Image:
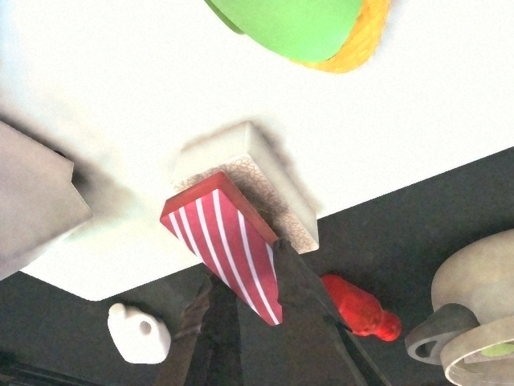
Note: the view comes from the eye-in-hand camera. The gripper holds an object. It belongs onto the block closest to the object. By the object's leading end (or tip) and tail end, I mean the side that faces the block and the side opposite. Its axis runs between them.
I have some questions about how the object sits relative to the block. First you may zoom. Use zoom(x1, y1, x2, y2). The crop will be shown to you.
zoom(90, 80, 380, 370)
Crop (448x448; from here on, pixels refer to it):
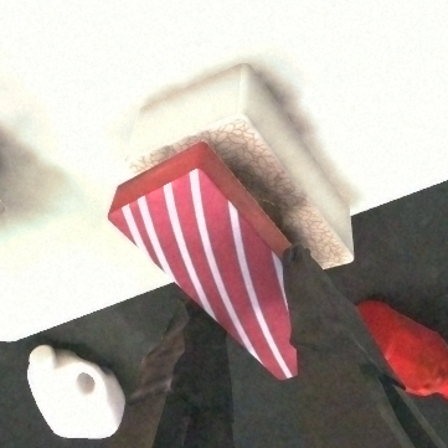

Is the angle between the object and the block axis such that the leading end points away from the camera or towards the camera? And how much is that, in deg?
11.0° away

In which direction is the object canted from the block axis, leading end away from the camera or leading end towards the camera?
Away

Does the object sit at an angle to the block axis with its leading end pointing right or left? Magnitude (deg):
1.3° left

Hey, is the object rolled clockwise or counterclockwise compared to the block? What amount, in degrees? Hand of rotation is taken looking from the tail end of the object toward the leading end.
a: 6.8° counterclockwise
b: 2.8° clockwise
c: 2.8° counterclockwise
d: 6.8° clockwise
c

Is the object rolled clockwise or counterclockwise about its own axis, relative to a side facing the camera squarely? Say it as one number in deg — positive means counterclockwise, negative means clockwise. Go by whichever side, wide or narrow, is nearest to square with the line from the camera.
34.0
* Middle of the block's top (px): (250, 218)
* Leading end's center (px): (247, 261)
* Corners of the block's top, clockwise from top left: (118, 164), (243, 115), (358, 263), (254, 289)
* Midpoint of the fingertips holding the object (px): (255, 282)
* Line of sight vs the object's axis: 46.7°
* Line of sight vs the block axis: 53.4°
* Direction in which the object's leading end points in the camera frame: [0.01, -0.61, 0.79]
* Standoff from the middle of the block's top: 13.9 mm
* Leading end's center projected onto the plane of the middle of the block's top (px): (250, 219)
